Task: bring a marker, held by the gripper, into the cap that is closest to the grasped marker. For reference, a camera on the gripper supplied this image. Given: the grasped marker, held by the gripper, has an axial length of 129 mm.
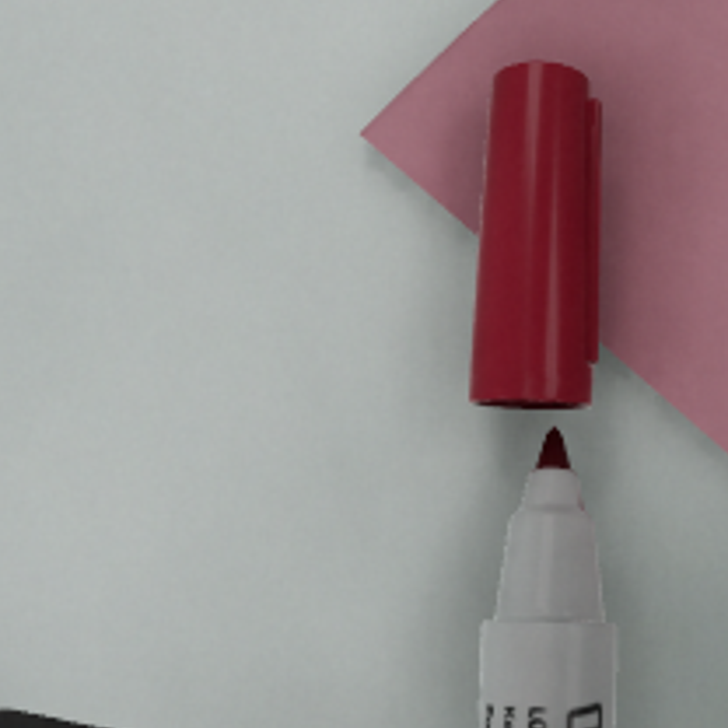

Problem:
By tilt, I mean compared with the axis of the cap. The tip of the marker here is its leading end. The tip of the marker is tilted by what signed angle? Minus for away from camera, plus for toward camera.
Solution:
-13°
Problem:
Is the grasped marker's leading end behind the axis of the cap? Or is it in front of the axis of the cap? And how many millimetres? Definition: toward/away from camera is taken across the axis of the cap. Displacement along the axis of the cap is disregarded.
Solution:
Can't tell exactly from this view: somewhere between 6.0 mm in front and 18.0 mm behind. I'd look again from closer, or from another side.
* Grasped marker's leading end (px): (554, 426)
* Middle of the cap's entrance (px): (530, 405)
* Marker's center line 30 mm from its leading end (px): (548, 664)
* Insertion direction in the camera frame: [0.03, -0.99, 0.13]
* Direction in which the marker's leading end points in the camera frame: [0.02, -0.93, 0.36]
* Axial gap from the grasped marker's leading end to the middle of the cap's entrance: 2.5 mm
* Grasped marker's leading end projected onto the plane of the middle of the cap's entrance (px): (554, 407)
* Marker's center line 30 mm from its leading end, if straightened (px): (548, 658)
